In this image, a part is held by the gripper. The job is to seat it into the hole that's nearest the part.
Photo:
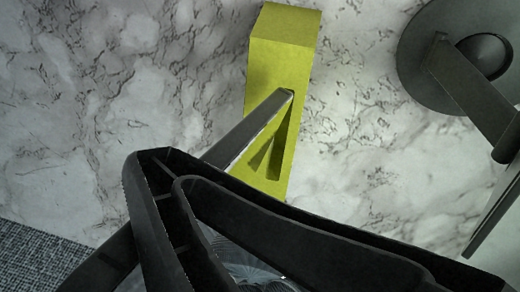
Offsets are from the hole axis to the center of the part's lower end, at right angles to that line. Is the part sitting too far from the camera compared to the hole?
No
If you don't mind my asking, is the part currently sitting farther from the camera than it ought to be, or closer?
closer
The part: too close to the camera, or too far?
Too close
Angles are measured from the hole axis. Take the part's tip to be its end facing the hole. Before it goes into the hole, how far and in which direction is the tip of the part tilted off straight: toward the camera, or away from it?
19° away from the camera
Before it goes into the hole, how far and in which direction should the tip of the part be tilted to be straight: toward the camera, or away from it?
19° toward the camera
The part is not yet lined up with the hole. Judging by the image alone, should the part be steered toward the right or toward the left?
Toward the right
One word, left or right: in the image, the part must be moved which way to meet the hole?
right
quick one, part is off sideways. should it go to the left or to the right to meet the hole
to the right
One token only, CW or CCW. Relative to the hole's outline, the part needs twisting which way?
CCW
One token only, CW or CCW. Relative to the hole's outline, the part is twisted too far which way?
CW
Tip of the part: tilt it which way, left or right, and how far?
11° to the left
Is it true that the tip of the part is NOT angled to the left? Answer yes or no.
yes
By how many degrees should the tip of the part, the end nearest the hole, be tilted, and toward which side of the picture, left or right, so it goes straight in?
11° to the left
